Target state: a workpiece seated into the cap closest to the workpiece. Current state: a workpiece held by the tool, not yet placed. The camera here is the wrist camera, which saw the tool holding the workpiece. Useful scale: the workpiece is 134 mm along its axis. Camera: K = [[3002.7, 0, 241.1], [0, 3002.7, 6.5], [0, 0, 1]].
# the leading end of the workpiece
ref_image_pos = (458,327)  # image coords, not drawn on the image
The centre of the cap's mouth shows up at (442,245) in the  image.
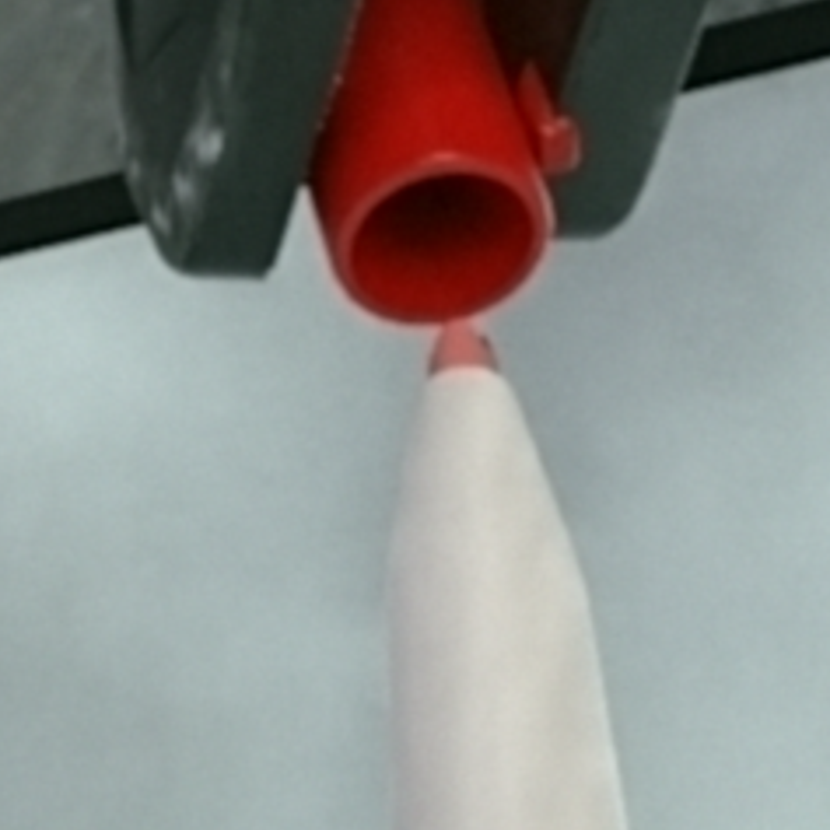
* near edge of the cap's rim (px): (419,177)
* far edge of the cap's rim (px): (463,310)
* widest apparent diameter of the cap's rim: 191 px
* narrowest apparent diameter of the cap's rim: 138 px
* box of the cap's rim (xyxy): [348, 171, 535, 315]
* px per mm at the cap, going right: 21.6
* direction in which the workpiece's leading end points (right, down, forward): [-0.02, -0.64, 0.77]
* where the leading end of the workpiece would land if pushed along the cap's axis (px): (422,218)
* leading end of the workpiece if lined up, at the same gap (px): (478,354)

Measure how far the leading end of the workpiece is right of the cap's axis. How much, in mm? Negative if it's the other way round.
0

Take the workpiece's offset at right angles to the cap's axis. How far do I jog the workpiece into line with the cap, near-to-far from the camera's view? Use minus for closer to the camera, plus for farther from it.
+2 mm

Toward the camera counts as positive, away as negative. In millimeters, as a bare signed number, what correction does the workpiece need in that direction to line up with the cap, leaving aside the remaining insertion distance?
-2

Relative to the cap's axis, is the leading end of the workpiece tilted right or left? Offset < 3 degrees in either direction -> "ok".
right
